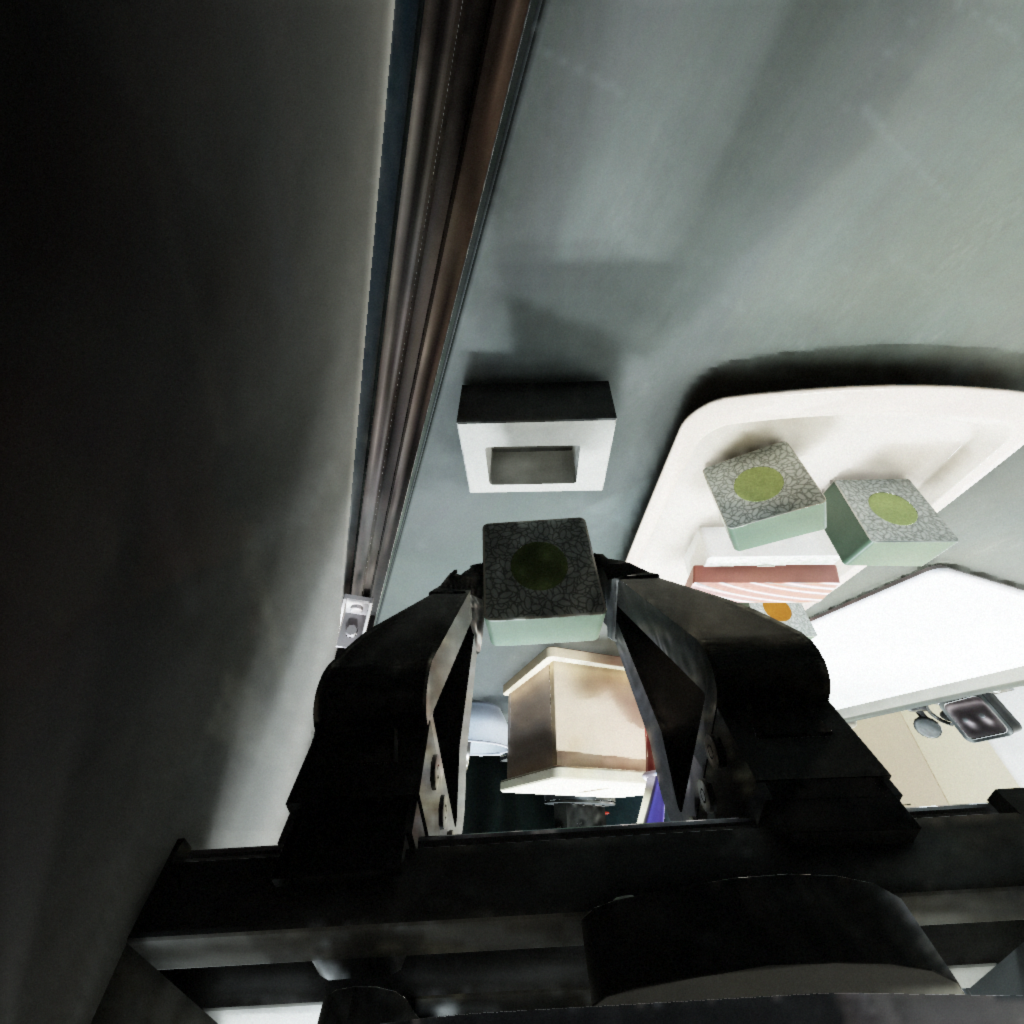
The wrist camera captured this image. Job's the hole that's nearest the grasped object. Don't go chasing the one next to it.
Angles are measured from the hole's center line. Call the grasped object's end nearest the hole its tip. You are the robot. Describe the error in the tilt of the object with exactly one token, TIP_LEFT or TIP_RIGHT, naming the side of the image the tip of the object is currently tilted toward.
TIP_LEFT
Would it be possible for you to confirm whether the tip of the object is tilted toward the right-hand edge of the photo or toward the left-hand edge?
It is tilted toward the left-hand edge.
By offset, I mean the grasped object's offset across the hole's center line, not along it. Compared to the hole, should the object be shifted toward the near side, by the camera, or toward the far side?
Toward the near side, 2 mm.
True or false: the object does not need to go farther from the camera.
True
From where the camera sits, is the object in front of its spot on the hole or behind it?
behind
